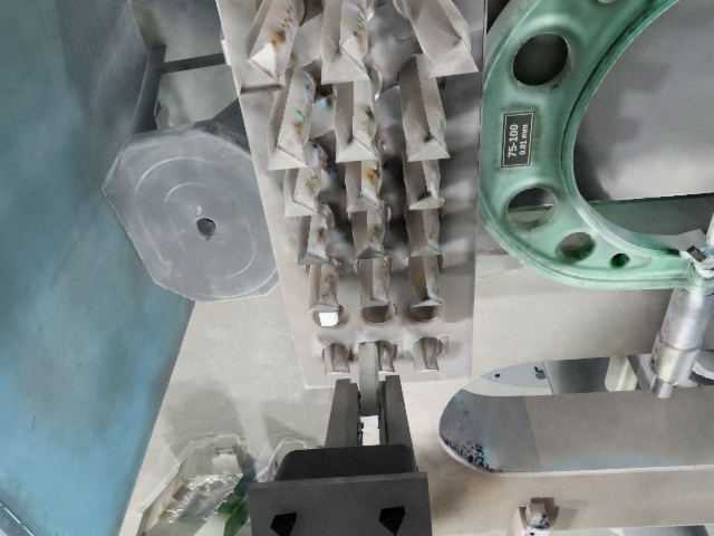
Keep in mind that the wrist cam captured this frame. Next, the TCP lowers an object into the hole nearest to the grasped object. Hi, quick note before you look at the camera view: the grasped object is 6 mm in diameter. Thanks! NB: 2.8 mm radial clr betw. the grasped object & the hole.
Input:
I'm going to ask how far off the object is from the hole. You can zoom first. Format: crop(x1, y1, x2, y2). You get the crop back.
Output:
crop(280, 270, 440, 430)
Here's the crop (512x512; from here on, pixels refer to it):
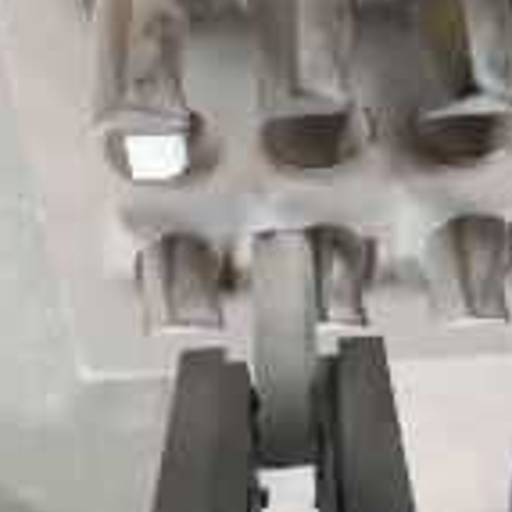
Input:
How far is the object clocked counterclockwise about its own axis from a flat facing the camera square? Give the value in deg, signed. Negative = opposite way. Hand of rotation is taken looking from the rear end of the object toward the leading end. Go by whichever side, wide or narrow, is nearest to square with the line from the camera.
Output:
4
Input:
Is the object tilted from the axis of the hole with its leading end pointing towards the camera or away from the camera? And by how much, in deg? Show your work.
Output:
If it were straight, the object would be seen about 46° from end-on
It's seen about 57° from end-on
Its rear end leans 57 - 46 = 11° away from the camera, so its leading end points towards the camera
Answer: 11° towards
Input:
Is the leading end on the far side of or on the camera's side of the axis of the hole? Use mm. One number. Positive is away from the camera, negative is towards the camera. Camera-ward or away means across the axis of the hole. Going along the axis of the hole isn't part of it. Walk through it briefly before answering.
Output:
Leading end at (282, 245), hole at (315, 135)
Gap along the axis ≈ 14.4 mm
Pushed straight in, it lands at (281, 149)
Its miss has a component of 13.6 px away from the camera
Scale that way ≈ 6.67 px/mm
Offset = 13.6 / 6.67 = 2.0 mm
Answer: 2.0
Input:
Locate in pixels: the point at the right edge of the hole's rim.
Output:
(371, 134)
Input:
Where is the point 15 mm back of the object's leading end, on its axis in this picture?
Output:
(287, 373)
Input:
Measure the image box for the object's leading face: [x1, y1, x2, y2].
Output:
[250, 226, 313, 263]
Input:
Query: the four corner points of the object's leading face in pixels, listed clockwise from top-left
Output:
(250, 231), (308, 226), (313, 258), (256, 263)
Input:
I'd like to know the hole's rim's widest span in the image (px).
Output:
109
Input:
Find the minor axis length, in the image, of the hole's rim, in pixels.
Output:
80
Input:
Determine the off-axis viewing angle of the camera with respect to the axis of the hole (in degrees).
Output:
43
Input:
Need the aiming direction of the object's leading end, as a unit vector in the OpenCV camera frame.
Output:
[-0.02, -0.75, 0.66]
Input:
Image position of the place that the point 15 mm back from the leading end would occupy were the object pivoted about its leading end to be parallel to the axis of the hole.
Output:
(283, 358)
